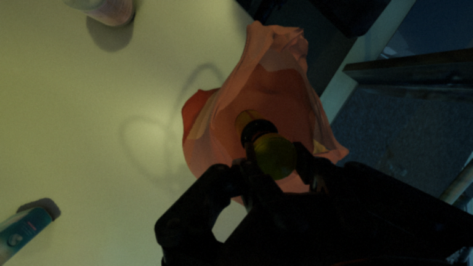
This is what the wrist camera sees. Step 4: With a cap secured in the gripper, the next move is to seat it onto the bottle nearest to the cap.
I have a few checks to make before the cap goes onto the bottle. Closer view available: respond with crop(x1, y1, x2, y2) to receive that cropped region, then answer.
crop(210, 100, 310, 200)
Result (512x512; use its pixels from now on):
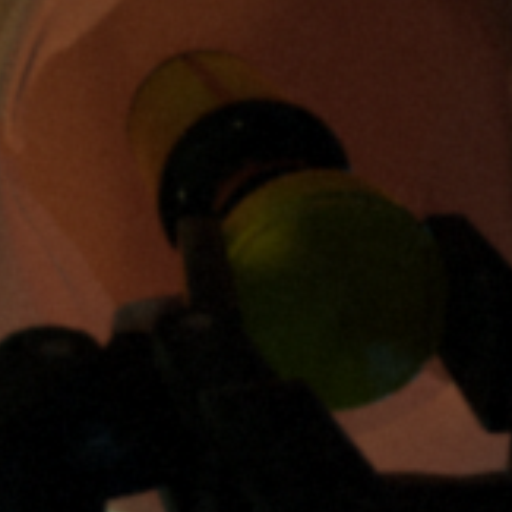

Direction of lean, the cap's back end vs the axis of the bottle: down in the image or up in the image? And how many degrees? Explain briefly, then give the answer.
Leading end at (316, 271)
10 mm back along its center line: (327, 296)
If it were straight, that would be at (333, 294)
The difference has a component of 2.1 px down in the image
At about 5.28 px/mm, that's 2.1 / 5.28 = 0.4 mm
Its back end leans asin(0.4 / 10) = 2° that way, so its leading end points up in the image
Answer: Down, 2°

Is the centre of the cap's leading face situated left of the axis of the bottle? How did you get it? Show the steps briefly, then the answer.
Leading end at (316, 271), bottle at (285, 235)
Gap along the axis ≈ 34.8 mm
Pushed straight on, it lands at (269, 209)
Its miss has a component of 17.5 px left
Scale that way ≈ 4.44 px/mm
Offset = 17.5 / 4.44 = 3.9 mm
Answer: Yes

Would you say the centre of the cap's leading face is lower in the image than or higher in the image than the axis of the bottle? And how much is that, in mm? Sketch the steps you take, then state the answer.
Leading end at (316, 271), bottle at (285, 235)
Gap along the axis ≈ 34.8 mm
Pushed straight on, it lands at (269, 209)
Its miss has a component of 25.8 px up in the image
Scale that way ≈ 4.25 px/mm
Offset = 25.8 / 4.25 = 6.1 mm
Answer: Higher, 6.1 mm

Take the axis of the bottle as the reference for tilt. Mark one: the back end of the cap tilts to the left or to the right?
left
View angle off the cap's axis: 28°
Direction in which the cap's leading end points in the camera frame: [-0.02, -0.33, 0.95]
